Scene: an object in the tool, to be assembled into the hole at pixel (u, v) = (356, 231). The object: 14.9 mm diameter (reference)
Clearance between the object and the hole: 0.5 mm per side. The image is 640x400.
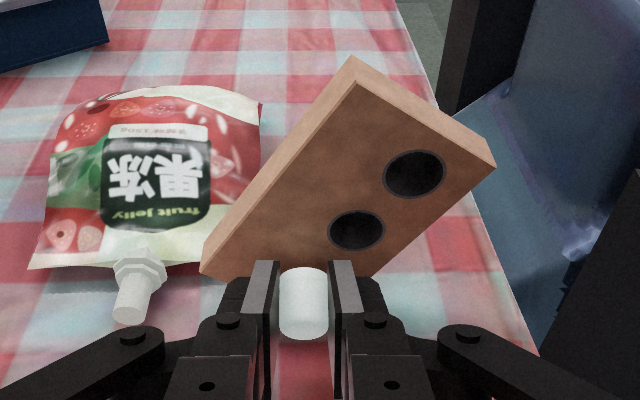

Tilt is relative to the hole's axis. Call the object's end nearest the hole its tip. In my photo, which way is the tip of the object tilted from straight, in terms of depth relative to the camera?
Toward the camera

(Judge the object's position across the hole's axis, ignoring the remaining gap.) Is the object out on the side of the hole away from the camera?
Yes

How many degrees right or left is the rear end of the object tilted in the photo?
2° left.

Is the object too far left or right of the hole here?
left

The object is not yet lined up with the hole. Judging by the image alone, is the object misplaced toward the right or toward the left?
Toward the left
